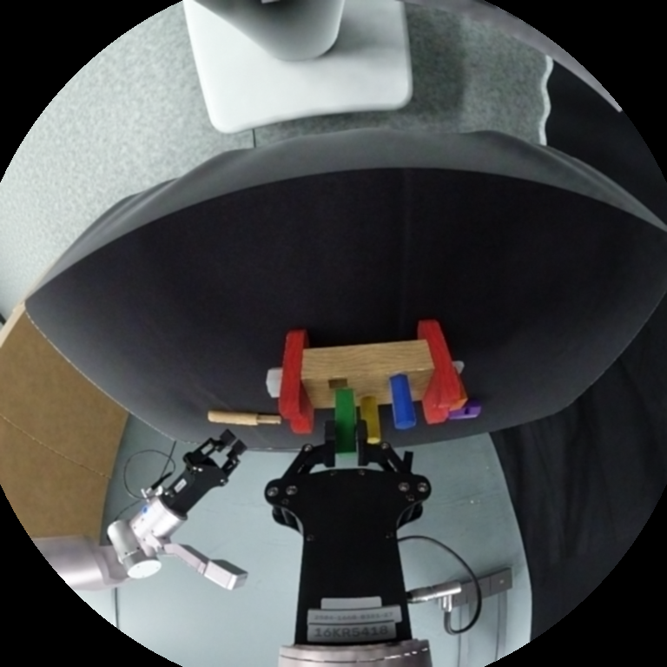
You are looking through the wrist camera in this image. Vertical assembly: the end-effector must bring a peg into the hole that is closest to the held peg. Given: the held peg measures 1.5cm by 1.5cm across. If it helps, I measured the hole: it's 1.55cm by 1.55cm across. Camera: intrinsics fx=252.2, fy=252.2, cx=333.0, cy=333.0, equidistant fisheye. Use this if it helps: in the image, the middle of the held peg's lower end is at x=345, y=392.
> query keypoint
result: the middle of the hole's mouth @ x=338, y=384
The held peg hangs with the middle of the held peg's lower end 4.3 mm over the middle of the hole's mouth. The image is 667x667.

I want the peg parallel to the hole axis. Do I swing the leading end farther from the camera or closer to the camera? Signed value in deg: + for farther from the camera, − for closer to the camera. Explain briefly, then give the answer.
If it were straight, the peg would be seen about 62° from end-on
It's seen about 63° from end-on
Its rear end leans 63 - 62 = 1° farther from the camera, so its leading end points closer to the camera
So: 1
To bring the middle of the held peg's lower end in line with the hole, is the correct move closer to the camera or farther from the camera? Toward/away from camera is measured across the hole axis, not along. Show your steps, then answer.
Leading end at x=345, y=392, hole at x=338, y=384
Gap along the axis ≈ 4.3 mm
Pushed straight in, it lands at x=345, y=387
Its miss has a component of 3.9 px farther from the camera
Scale that way ≈ 0.58 px/mm
Offset = 3.9 / 0.58 = 6.7 mm
So: closer
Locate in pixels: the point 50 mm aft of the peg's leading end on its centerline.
x=347, y=450
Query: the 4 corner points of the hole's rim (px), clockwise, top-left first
x=327, y=380, x=347, y=378, x=348, y=388, x=330, y=389
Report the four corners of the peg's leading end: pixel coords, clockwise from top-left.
x=334, y=389, x=352, y=387, x=355, y=395, x=337, y=397
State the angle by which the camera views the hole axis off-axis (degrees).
60 deg
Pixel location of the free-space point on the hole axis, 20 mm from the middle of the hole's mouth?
x=338, y=406
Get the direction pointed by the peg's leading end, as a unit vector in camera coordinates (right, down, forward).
[-0.01, -0.76, 0.65]
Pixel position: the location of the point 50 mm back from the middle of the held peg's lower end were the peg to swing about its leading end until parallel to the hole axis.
x=346, y=450
